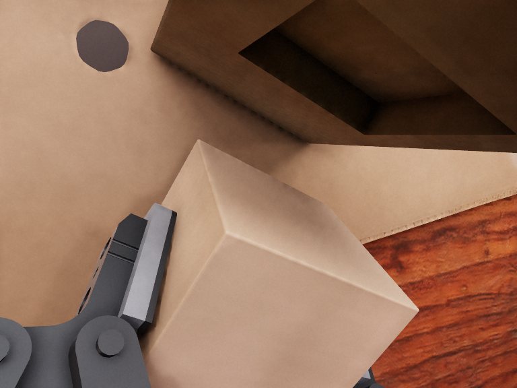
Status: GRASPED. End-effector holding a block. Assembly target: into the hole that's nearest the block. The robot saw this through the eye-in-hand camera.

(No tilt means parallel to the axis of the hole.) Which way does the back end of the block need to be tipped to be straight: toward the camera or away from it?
The back end needs to be tipped toward the camera.
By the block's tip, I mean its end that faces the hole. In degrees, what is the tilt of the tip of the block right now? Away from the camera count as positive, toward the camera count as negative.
-15°
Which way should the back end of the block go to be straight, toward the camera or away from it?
Toward the camera, by 15°.
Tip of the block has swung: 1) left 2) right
2
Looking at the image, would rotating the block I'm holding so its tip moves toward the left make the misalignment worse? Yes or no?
No
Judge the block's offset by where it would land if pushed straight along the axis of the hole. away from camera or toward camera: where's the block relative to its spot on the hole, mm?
away from camera, 3 mm
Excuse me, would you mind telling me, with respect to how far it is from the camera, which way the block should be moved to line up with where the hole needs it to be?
Nearer the camera
